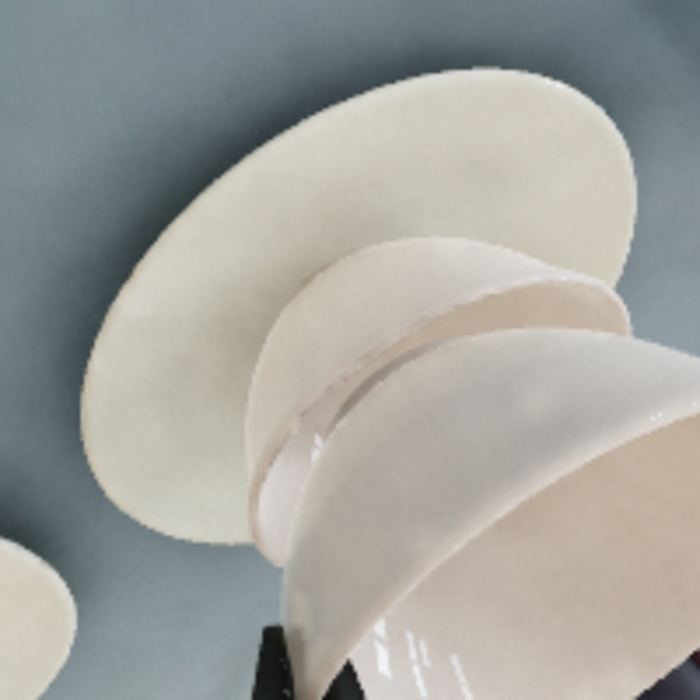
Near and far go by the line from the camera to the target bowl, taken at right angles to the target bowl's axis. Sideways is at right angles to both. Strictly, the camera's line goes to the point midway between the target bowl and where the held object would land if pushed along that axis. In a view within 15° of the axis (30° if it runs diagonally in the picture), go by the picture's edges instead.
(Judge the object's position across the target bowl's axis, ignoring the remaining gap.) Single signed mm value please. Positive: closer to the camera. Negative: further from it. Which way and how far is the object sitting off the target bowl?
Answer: 27.1

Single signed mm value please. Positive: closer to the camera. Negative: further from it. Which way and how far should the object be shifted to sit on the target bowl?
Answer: -27.1

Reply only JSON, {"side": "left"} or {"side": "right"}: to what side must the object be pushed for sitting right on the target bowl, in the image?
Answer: {"side": "right"}

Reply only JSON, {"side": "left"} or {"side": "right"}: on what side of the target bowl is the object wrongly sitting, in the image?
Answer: {"side": "left"}

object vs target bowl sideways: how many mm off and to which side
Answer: 2.6 mm, left

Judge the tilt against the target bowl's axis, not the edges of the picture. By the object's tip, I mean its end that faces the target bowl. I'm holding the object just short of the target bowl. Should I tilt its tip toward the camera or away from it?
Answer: Toward the camera.

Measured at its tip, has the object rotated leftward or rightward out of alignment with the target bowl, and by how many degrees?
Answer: Leftward, 2°

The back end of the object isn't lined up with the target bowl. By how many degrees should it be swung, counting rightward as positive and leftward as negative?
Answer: -2°

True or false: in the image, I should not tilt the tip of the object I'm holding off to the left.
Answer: True
